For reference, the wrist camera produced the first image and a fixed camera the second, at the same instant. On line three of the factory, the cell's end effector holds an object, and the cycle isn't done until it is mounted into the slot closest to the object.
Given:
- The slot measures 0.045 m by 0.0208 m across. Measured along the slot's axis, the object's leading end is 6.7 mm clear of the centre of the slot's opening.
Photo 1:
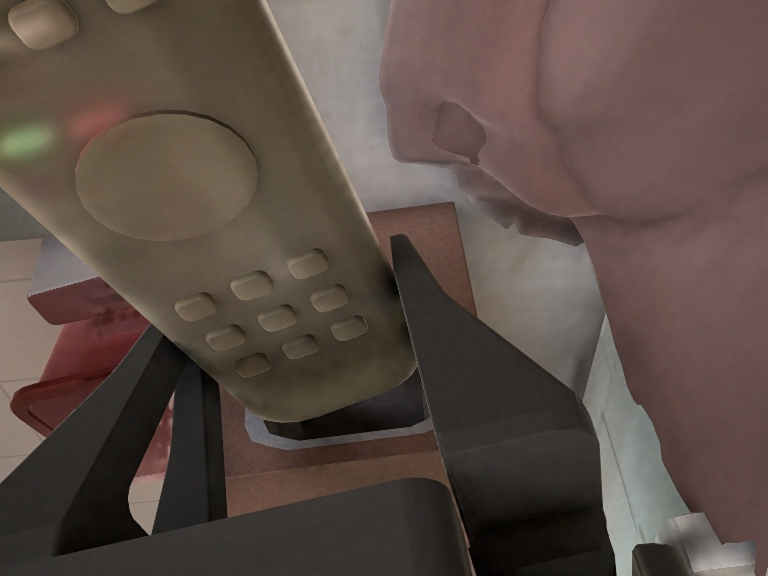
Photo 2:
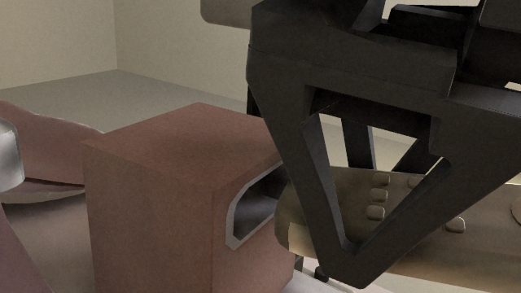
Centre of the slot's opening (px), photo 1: (352, 397)
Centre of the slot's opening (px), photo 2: (266, 197)
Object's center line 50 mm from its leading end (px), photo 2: (419, 221)
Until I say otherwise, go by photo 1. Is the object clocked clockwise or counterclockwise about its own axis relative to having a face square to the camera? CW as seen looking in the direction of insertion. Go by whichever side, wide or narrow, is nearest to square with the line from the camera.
Clockwise
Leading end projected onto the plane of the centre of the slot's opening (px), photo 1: (350, 398)
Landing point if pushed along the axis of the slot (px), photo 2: (266, 196)
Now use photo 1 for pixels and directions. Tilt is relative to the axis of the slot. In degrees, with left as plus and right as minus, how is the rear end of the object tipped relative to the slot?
+12°
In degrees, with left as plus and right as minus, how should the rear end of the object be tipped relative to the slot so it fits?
-12°
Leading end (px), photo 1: (346, 383)
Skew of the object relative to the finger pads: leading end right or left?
Right
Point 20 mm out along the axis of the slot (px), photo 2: (312, 214)
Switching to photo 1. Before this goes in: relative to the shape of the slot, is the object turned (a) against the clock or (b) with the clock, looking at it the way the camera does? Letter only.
a
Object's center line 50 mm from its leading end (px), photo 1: (266, 276)
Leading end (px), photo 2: (281, 201)
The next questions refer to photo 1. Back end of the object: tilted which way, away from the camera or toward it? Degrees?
Toward the camera, 4°
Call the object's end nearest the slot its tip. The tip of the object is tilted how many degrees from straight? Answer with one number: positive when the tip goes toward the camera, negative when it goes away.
-4°
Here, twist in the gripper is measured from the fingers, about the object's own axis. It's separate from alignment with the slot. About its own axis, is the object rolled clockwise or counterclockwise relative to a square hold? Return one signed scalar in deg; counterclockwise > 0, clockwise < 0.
5
